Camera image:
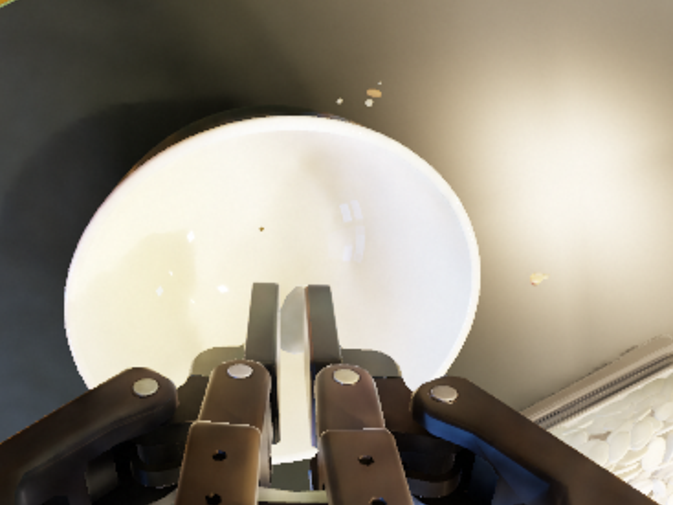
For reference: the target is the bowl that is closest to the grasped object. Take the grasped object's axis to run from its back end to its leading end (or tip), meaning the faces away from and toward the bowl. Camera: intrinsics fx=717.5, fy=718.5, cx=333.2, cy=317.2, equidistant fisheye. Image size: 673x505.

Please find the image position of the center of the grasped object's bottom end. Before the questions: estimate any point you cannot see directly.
[298, 317]
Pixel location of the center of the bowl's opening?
[280, 322]
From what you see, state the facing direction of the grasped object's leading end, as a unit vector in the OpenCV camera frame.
[-0.13, -0.54, 0.83]
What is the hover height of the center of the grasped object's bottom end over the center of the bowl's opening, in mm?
8.1 mm
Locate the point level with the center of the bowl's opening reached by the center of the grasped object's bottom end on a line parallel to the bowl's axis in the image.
[292, 298]
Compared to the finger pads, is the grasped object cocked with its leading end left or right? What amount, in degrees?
Unclear from this view: probably between 32° left and 9° right. I'd look again from closer, or from another side.
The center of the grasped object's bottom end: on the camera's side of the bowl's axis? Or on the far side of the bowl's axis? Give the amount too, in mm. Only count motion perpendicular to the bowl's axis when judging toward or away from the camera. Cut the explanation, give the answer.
Camera's side, 6.4 mm
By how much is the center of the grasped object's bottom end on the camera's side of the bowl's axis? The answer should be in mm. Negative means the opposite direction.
6.4
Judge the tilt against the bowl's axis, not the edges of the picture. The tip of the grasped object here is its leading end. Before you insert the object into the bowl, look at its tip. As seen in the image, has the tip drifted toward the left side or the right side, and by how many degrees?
The right side, 4 degrees
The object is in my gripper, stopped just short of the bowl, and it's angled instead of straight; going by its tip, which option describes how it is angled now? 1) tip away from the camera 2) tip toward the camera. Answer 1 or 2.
1
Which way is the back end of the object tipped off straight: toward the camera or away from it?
The back end is tipped toward the camera.
